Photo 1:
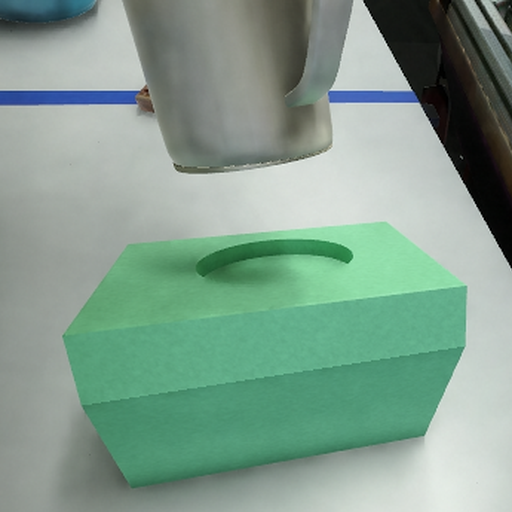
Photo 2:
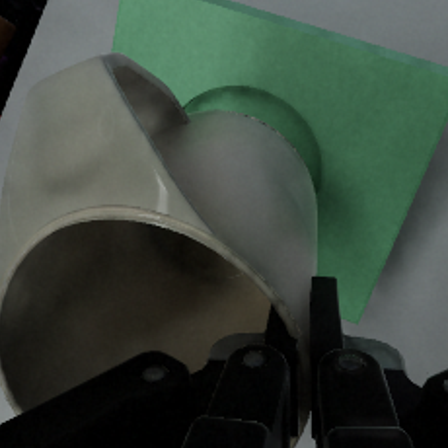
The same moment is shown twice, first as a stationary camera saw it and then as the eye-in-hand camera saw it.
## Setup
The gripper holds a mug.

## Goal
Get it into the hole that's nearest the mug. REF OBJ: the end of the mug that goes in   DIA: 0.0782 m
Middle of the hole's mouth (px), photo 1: (276, 258)
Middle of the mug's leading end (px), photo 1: (255, 156)
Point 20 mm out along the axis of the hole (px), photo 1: (272, 222)
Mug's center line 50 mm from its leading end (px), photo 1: (231, 43)
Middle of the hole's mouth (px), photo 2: (240, 165)
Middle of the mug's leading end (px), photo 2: (221, 199)
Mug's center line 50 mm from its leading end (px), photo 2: (192, 259)
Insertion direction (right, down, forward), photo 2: [0.26, -0.33, 0.91]
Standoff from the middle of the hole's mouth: 55 mm
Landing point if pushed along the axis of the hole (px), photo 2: (252, 156)
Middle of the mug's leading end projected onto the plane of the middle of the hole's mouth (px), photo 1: (267, 263)
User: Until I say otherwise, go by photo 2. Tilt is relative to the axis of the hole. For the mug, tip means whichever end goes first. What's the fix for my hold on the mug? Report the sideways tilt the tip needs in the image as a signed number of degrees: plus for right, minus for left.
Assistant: 6.0°
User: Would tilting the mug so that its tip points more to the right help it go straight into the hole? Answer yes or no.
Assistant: yes
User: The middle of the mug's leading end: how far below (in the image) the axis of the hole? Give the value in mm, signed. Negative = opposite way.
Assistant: -5
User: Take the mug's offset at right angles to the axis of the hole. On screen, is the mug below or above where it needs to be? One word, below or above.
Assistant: above
